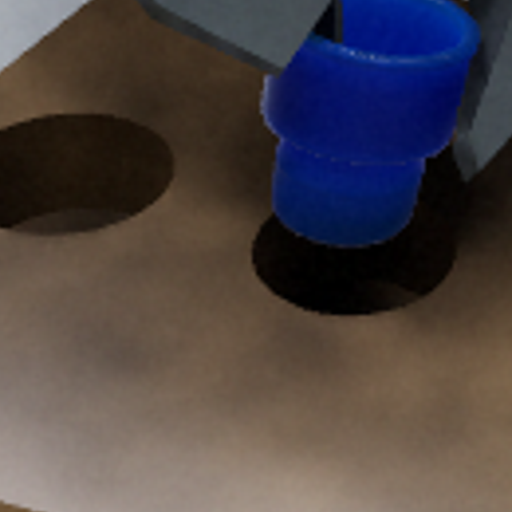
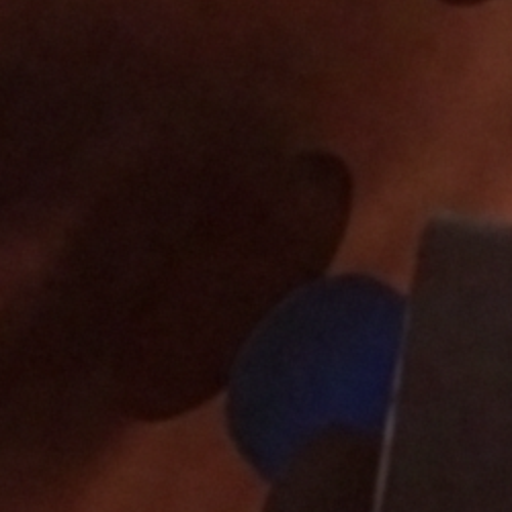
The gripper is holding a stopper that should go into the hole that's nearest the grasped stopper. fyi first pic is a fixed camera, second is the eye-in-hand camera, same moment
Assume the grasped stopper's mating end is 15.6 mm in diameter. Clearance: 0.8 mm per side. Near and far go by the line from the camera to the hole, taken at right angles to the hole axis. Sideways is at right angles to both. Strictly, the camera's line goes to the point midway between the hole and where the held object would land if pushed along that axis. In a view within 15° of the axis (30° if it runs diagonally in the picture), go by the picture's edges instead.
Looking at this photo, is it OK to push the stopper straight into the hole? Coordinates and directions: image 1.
No. Swing the stopper's back end 7° left and 9° toward the camera, pivoting on its leading end. Shift the stopper 0.15 cm right and 0.10 cm away from the camera. Then push it straight in.
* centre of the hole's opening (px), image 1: (356, 248)
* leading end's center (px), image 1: (340, 216)
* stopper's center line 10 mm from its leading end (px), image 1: (359, 117)
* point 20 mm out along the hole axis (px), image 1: (365, 68)
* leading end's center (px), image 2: (301, 359)
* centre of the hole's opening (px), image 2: (236, 289)
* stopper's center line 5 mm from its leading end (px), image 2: (367, 412)
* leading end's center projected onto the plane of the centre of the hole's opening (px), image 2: (238, 307)
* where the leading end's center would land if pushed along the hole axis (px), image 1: (338, 255)
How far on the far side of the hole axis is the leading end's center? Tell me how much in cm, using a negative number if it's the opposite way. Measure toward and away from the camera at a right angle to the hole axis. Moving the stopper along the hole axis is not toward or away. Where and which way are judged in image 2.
0.16
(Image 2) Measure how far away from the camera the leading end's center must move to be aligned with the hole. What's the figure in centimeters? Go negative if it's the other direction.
-0.16
